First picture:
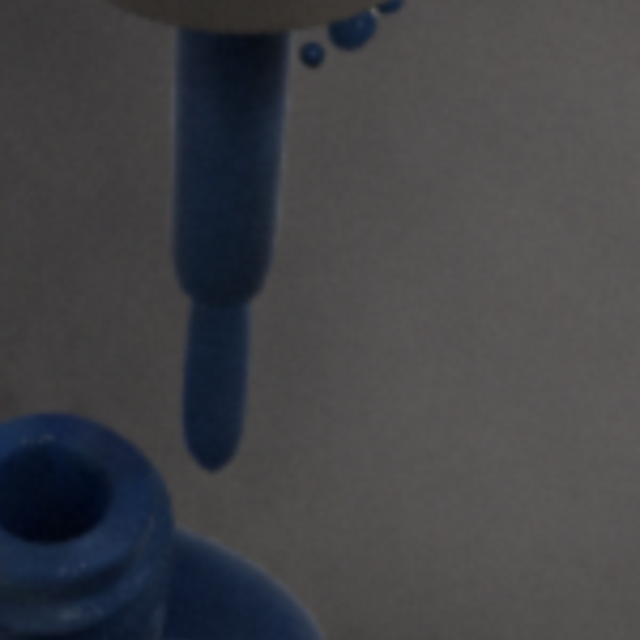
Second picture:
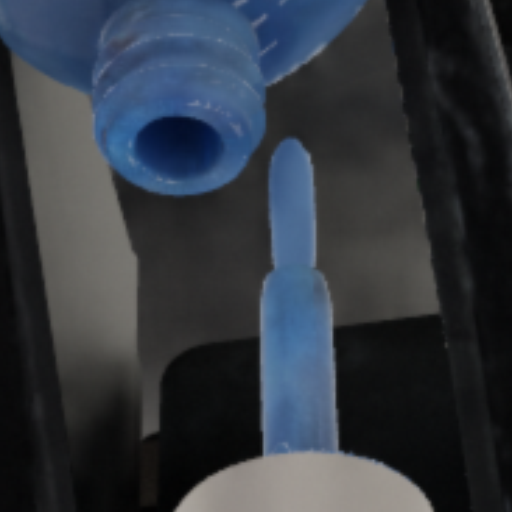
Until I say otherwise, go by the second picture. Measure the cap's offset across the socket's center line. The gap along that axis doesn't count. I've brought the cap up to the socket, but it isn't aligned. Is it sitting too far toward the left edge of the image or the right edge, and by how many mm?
The right edge, 8.1 mm
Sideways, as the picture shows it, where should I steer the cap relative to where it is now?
Further left
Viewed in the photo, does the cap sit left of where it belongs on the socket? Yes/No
No
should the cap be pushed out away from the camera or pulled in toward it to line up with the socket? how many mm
pushed out away from the camera, 1.9 mm
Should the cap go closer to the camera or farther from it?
Farther
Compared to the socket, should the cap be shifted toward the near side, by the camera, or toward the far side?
Toward the far side, 1.9 mm.
